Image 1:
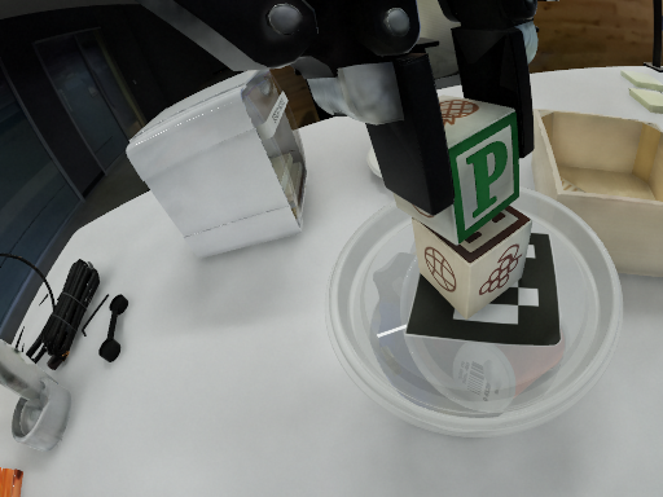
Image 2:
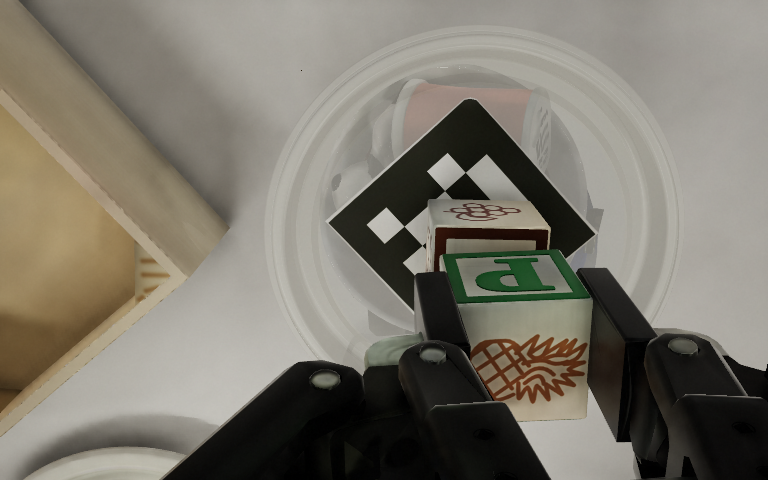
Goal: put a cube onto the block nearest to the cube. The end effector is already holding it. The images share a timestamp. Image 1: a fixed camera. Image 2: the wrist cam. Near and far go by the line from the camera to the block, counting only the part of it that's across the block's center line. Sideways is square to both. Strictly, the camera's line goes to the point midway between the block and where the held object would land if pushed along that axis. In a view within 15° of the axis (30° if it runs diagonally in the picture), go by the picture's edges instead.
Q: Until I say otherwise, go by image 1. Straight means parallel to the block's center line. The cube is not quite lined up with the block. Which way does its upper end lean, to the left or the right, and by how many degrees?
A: To the left, 4°
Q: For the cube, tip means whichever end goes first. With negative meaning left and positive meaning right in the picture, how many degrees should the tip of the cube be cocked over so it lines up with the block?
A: -4°
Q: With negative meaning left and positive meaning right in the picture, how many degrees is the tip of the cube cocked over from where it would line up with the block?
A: 4°
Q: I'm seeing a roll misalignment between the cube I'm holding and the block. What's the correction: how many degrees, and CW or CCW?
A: 3° CW
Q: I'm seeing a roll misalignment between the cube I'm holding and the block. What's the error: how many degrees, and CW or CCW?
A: 3° CCW
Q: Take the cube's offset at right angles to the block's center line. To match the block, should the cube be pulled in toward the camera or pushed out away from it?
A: Pulled in
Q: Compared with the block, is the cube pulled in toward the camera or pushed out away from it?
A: Pushed out
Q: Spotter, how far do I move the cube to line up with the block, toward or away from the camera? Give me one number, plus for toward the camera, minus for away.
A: +1.8 mm
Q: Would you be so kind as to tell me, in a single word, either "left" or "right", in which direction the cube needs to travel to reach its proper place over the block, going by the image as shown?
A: right
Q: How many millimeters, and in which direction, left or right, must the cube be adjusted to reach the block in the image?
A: 4.6 mm, right
